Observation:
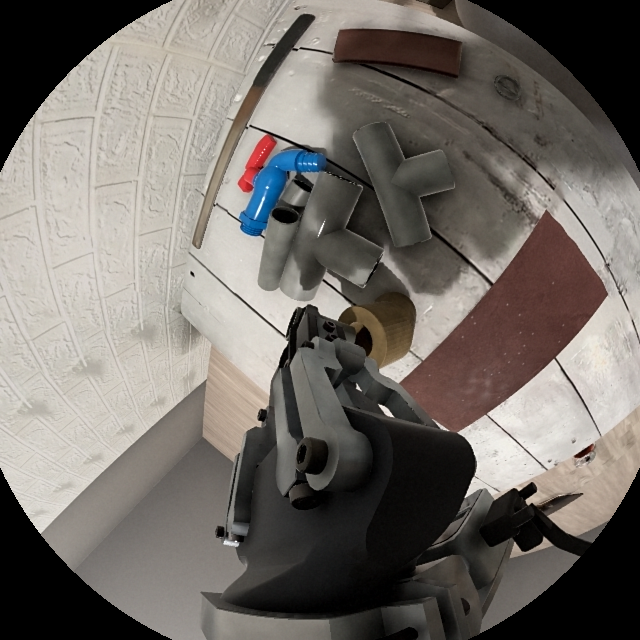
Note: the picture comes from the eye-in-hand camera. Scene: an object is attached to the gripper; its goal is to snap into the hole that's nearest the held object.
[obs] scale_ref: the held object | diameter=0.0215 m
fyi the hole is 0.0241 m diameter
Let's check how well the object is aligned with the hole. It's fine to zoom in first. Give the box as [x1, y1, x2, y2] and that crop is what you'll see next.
[300, 290, 420, 410]
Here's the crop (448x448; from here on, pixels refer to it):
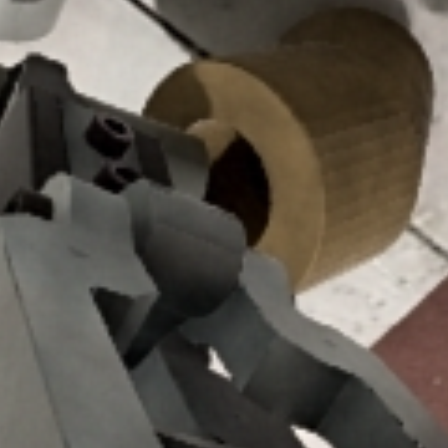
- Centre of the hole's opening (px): [217, 189]
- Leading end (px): [179, 197]
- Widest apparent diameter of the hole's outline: 139 px
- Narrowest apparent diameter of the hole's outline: 98 px
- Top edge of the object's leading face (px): [193, 137]
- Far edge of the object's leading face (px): [152, 213]
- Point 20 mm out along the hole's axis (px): [131, 215]
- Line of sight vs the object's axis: 69°
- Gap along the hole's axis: 6.8 mm
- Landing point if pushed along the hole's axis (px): [206, 188]
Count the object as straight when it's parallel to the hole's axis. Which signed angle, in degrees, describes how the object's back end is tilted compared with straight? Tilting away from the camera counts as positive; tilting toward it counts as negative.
+17°
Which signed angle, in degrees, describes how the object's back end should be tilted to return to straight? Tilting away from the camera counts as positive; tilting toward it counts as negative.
-17°
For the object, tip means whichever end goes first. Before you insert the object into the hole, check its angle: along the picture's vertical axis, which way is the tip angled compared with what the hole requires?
Down
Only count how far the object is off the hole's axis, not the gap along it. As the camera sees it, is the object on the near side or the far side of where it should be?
the far side
